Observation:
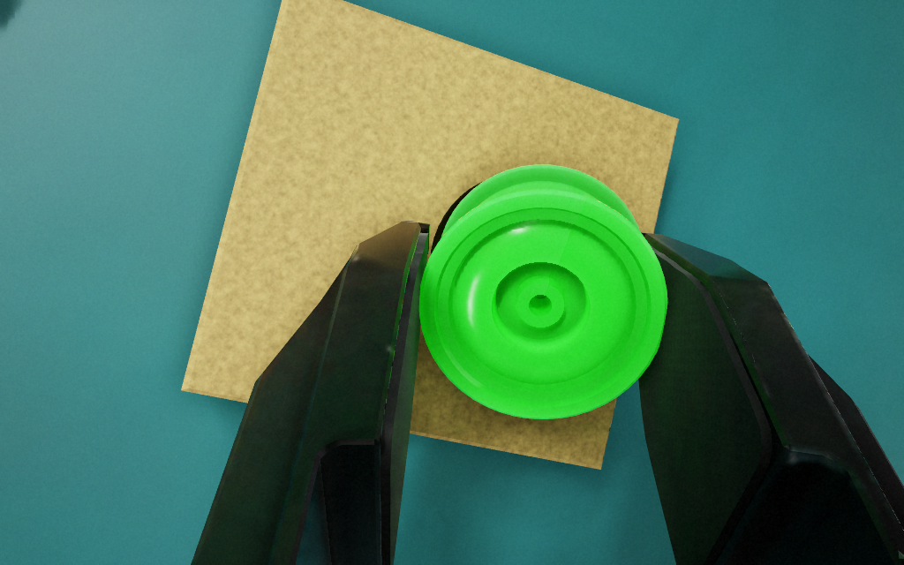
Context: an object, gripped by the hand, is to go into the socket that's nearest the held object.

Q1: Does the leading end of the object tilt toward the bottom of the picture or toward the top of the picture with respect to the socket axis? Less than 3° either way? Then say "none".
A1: up
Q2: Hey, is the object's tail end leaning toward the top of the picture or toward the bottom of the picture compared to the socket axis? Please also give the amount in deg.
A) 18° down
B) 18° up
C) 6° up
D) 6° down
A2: A
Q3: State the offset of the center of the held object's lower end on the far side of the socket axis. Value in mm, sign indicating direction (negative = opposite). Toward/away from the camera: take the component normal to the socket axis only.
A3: -1.6
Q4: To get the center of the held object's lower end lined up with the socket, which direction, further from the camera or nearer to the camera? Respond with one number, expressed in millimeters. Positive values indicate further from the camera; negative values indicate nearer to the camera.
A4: 1.6
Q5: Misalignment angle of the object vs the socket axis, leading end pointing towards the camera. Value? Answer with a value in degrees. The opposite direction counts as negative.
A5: -23
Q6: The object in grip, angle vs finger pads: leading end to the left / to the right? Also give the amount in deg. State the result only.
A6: 5° right
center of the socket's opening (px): (520, 267)
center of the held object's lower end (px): (539, 266)
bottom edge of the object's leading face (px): (542, 358)
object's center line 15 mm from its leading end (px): (540, 298)
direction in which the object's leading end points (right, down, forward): [0.12, -0.33, 0.94]
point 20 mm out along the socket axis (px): (566, 266)
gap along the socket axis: 12.8 mm
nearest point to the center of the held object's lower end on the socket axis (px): (548, 266)
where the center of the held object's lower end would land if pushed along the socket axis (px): (512, 267)
